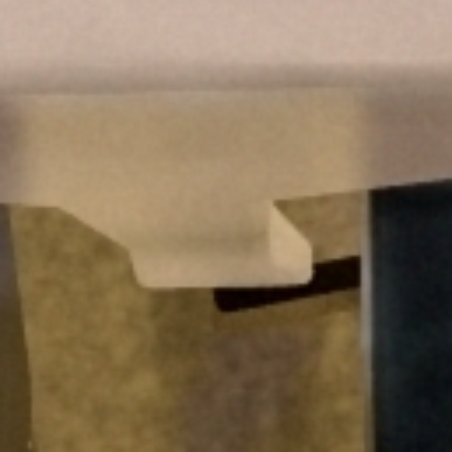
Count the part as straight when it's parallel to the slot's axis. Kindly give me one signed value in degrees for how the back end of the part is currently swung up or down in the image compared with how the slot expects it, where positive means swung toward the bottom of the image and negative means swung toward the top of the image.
-6.2°
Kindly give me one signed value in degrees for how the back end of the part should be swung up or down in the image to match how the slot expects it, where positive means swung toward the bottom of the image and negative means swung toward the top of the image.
+6.2°
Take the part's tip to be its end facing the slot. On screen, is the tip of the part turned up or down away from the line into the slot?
down
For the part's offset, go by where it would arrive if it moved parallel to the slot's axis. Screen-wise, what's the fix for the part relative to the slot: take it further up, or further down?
Take it further down on the screen.
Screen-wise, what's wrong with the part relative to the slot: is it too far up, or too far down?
It's too far up on the screen.
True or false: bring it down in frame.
True
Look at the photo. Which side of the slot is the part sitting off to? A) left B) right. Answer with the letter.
A
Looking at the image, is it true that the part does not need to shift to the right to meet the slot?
No
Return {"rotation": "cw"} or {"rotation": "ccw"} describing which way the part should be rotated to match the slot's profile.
{"rotation": "ccw"}
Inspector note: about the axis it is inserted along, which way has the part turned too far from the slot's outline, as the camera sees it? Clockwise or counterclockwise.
clockwise
